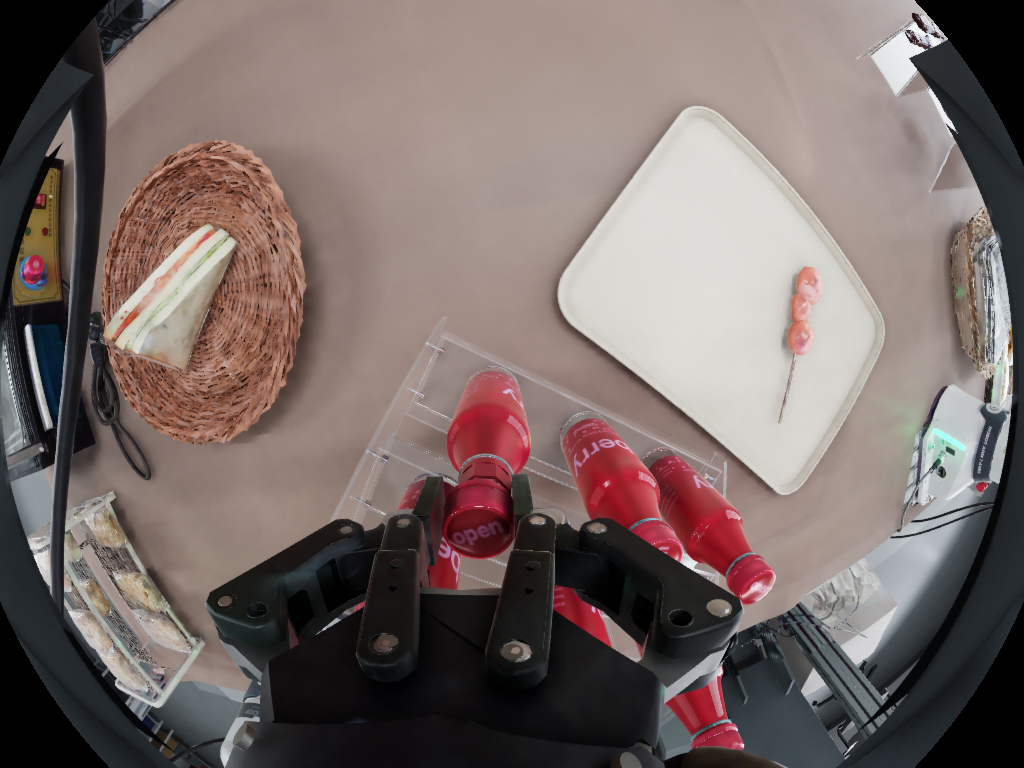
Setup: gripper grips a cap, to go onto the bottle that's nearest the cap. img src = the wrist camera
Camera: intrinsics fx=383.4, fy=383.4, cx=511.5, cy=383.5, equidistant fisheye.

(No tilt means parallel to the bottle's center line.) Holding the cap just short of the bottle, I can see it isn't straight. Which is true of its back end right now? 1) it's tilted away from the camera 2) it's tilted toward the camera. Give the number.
1
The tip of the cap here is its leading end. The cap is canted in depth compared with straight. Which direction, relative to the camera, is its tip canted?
Toward the camera
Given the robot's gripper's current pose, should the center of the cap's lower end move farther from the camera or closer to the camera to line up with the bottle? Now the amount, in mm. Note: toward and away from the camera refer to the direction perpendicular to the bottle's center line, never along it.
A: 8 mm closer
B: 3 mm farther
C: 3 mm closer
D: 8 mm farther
C
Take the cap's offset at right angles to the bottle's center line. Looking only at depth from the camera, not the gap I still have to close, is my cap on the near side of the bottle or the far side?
It's on the far side.
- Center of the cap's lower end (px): (479, 508)
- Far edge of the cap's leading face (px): (477, 535)
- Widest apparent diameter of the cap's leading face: 70 px
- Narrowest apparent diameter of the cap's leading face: 56 px
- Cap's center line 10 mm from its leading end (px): (478, 522)
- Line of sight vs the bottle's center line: 30 deg
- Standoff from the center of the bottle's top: 3 mm
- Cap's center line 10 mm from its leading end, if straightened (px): (478, 521)
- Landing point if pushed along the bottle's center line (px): (480, 504)
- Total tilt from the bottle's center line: 4 deg
